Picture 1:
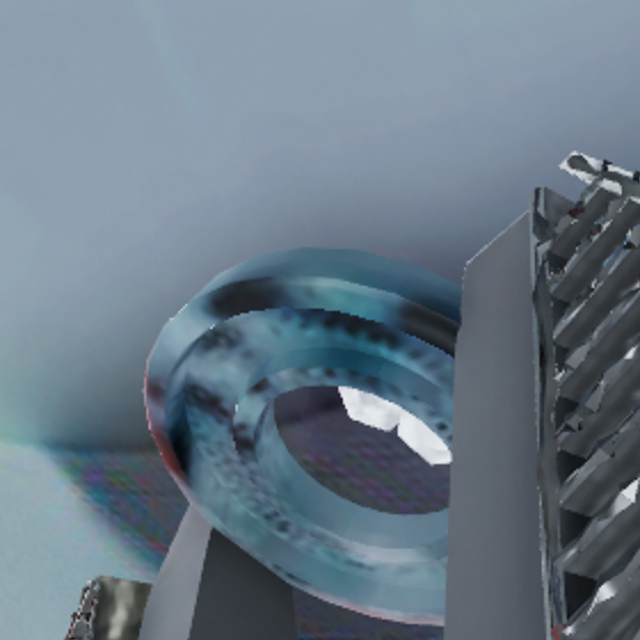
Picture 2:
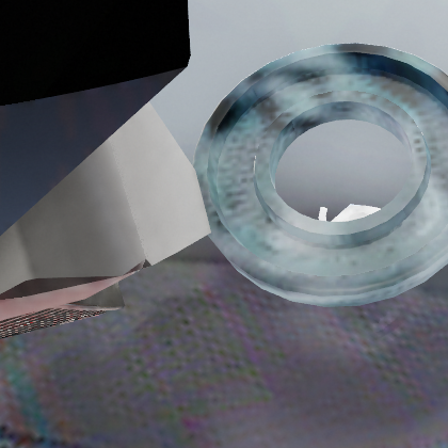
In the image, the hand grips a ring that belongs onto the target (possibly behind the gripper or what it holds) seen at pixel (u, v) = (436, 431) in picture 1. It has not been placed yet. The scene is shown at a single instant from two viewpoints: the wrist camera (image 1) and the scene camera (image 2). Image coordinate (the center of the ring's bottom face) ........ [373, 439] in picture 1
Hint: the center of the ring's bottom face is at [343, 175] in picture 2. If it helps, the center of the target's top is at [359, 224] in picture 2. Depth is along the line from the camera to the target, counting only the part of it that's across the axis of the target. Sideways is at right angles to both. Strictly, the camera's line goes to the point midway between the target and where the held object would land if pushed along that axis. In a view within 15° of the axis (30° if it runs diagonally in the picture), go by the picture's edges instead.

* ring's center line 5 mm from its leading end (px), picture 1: [356, 472]
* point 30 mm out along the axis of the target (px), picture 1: [332, 608]
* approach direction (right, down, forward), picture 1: [0.36, -0.49, 0.80]
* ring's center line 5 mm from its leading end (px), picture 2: [340, 158]
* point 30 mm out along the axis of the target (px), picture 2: [363, 86]
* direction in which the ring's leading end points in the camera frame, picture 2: [0.06, 0.45, 0.89]
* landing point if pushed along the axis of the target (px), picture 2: [343, 204]
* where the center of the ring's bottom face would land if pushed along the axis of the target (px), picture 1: [396, 405]
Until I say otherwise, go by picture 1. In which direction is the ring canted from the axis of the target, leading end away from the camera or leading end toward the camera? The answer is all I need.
toward
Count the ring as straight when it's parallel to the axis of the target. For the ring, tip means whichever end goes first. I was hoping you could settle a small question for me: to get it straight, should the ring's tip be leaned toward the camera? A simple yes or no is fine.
No
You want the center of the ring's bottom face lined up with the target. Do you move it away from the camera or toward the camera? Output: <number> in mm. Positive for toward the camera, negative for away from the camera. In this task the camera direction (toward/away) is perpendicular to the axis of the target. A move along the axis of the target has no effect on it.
0
